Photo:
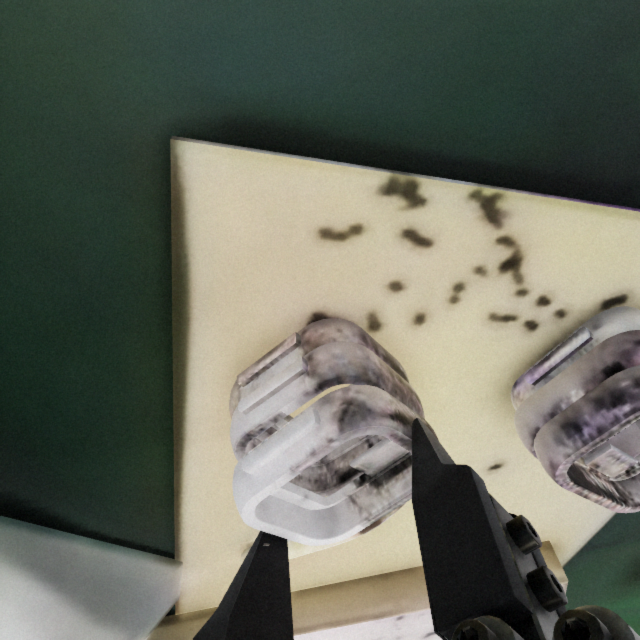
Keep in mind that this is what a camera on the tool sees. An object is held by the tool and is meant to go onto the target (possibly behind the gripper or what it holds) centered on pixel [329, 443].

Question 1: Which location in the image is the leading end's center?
(334, 454)
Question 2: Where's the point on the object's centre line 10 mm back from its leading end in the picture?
(343, 487)
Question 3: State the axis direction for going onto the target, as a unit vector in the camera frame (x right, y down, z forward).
[-0.09, -0.61, 0.79]
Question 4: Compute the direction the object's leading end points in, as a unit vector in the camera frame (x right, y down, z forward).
[-0.22, -0.63, 0.74]
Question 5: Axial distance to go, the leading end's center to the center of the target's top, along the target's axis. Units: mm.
4 mm
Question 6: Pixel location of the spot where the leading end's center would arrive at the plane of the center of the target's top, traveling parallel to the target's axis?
(332, 443)
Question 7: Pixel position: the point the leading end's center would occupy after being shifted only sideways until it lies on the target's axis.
(331, 454)
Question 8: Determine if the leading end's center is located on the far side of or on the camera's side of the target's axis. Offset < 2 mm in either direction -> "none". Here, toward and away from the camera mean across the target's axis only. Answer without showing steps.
none
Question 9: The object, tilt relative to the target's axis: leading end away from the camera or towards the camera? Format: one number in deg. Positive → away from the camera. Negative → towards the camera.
-3
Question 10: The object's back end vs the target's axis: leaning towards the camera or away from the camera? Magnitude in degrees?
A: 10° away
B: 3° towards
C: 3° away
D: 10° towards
C
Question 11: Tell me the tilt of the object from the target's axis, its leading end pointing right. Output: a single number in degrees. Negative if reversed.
-7
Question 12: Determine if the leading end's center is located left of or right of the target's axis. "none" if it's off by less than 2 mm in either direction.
none
